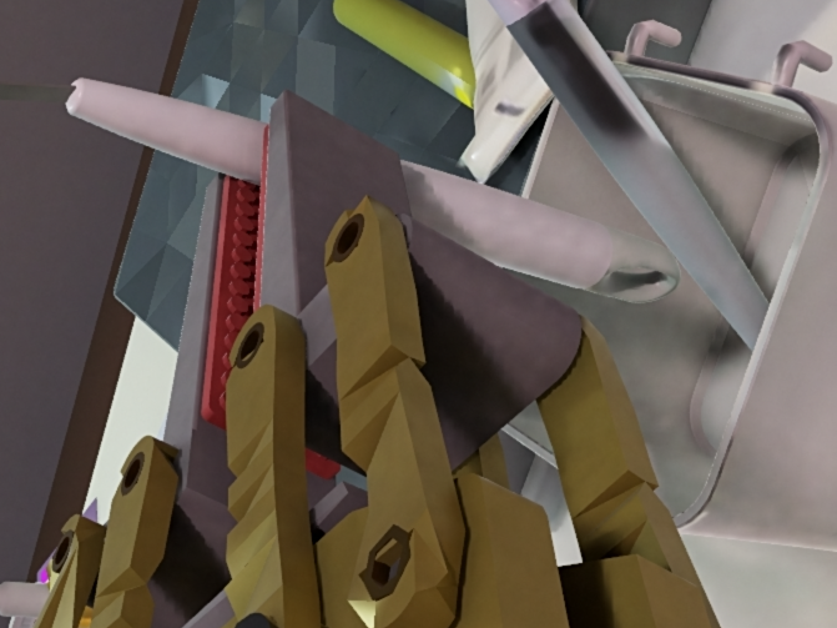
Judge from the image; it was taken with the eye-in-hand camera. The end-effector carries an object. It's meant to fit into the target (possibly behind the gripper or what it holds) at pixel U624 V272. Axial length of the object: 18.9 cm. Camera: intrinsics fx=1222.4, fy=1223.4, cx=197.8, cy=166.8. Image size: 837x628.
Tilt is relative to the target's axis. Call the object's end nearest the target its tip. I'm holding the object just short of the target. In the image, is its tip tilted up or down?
Down
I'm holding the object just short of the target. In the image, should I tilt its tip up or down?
Up
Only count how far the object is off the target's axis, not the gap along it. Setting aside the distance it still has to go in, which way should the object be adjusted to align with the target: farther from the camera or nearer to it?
Farther
